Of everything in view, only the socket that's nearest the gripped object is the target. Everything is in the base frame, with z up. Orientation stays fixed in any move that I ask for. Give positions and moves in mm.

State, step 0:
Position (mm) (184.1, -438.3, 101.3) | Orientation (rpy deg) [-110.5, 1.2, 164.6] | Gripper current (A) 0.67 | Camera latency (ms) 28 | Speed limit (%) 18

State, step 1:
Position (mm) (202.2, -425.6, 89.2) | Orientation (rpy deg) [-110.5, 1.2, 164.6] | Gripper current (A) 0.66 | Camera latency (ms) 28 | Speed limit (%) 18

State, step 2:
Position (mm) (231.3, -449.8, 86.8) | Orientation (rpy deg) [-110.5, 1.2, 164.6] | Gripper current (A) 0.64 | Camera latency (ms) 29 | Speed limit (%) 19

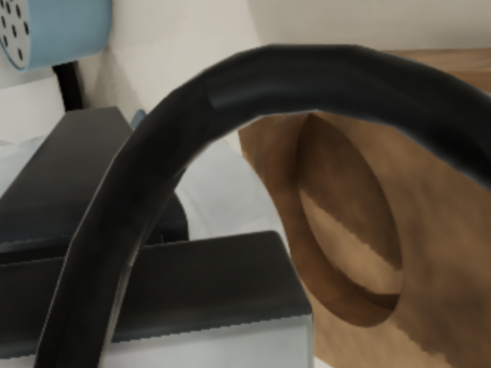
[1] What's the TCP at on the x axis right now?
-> 231.3
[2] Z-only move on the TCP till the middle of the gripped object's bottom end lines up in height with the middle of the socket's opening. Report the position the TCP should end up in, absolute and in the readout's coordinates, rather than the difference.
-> (231.3, -449.8, 54.0)
